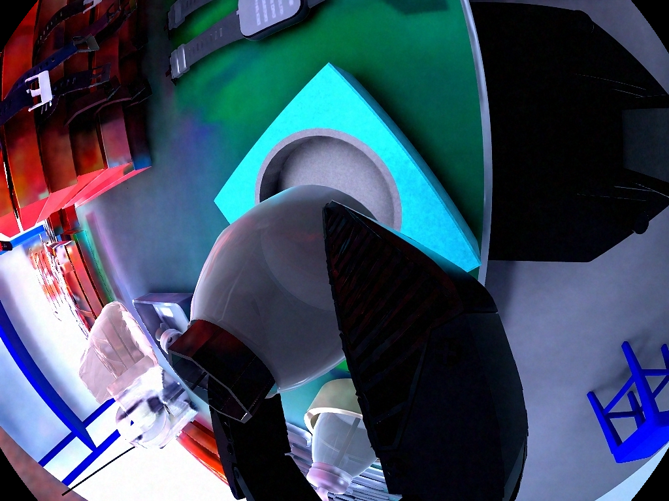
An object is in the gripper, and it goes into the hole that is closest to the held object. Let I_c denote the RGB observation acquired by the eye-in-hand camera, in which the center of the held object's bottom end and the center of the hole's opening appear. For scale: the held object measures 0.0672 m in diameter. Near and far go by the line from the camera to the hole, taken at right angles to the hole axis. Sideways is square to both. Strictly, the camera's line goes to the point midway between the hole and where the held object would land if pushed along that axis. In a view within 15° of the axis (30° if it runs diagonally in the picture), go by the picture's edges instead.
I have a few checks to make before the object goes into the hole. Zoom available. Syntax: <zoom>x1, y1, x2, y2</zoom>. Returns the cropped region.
<zoom>120, 50, 480, 410</zoom>
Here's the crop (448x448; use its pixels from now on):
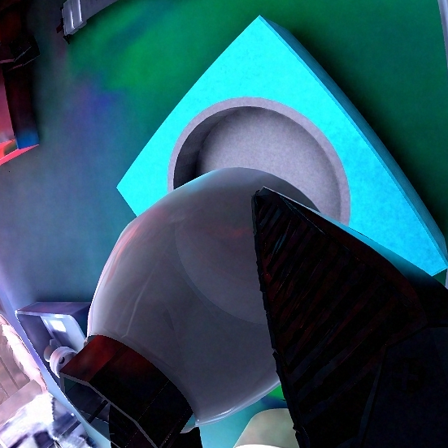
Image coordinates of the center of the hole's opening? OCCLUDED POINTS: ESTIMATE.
(247, 200)
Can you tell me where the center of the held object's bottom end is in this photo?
(249, 253)
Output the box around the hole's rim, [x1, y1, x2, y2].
[173, 106, 340, 283]
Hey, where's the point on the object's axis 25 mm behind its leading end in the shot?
(218, 289)
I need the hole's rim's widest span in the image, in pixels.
184
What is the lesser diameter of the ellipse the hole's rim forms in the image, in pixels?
160
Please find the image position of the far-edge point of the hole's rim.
(194, 245)
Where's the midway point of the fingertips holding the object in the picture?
(195, 241)
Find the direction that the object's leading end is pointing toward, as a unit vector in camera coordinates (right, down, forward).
[0.35, -0.45, 0.82]
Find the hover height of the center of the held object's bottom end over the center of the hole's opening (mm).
4.8
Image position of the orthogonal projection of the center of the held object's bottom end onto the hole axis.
(241, 204)
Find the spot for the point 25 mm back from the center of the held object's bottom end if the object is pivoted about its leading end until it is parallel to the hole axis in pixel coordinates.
(215, 285)
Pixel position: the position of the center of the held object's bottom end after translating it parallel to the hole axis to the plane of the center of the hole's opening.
(255, 248)
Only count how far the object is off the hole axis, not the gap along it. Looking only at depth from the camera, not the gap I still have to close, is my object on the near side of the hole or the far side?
It's on the far side.
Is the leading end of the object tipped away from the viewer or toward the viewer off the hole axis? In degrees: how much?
0.3 degrees away
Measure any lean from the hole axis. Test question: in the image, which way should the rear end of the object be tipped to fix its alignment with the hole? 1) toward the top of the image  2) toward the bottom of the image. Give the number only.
1
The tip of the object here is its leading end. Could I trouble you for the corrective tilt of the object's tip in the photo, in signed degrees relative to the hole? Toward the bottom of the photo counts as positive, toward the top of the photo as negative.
+4.0°
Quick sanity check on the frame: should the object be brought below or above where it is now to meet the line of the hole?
Above
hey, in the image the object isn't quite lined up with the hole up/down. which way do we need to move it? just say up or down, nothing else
up
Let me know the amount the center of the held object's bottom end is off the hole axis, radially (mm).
18.9
